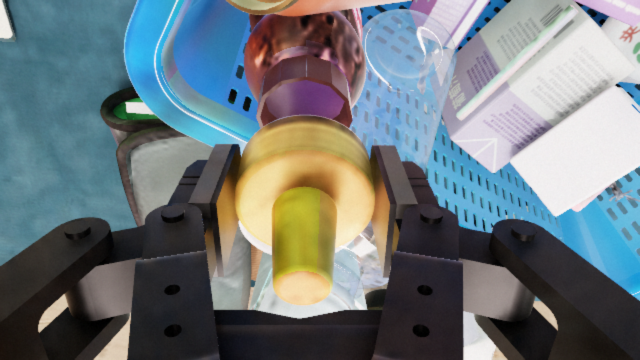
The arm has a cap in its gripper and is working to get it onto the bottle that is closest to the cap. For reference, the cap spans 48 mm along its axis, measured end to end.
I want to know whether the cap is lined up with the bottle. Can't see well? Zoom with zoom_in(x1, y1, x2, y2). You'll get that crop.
zoom_in(110, 0, 460, 350)
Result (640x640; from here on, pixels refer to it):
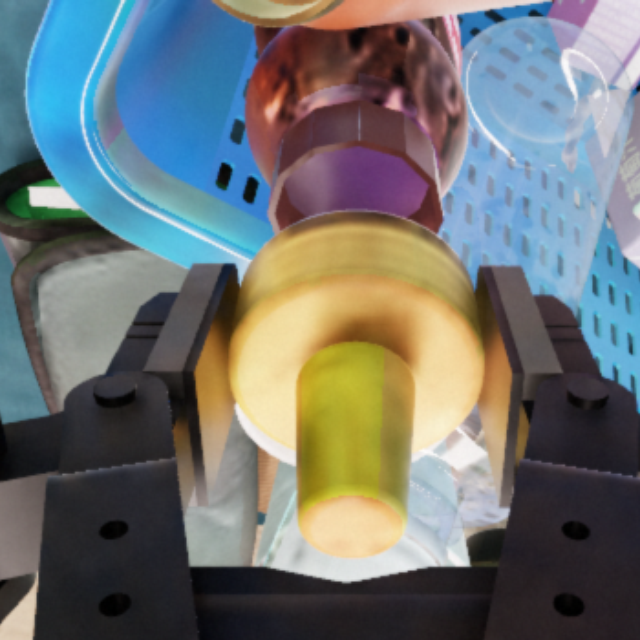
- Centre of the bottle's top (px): [355, 217]
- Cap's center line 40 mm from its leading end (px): [353, 484]
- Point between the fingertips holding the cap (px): [357, 330]
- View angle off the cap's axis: 38°
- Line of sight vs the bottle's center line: 36°
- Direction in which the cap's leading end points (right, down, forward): [-0.01, -0.64, 0.77]
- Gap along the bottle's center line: 29.6 mm
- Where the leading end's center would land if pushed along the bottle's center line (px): [358, 206]
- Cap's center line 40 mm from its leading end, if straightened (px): [356, 494]

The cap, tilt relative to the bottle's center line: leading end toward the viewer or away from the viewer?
Away

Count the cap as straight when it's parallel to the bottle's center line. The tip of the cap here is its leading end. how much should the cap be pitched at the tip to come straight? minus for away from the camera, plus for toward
+3°

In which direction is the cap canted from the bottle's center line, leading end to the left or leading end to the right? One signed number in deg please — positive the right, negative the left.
1

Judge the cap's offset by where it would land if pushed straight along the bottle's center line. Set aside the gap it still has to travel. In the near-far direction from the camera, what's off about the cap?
It's too near the camera.
